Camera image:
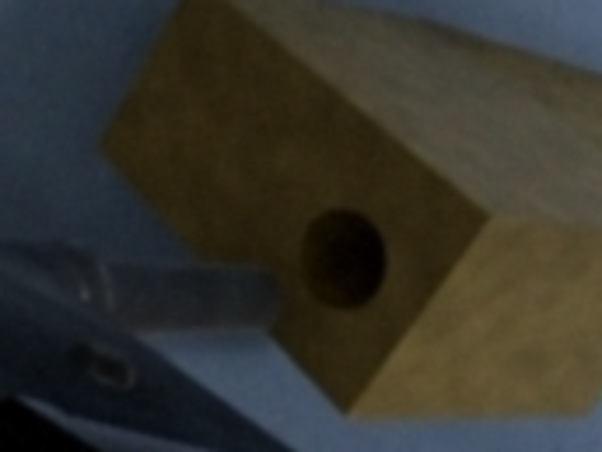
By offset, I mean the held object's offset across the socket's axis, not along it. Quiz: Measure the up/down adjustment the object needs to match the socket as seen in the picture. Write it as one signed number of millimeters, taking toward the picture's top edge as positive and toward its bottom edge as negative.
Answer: +4.6 mm
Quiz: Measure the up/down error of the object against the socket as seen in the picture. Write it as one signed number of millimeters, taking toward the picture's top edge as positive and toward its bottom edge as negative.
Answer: -4.6 mm
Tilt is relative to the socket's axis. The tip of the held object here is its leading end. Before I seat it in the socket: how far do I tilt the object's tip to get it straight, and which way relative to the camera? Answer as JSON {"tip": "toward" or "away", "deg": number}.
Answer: {"tip": "toward", "deg": 8.1}
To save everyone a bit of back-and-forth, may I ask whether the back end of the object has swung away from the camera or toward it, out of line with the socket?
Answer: Toward
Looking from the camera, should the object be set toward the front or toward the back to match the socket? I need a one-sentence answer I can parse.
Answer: It should be set toward the back.
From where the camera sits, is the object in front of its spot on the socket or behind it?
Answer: in front
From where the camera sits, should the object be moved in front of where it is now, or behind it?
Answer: behind
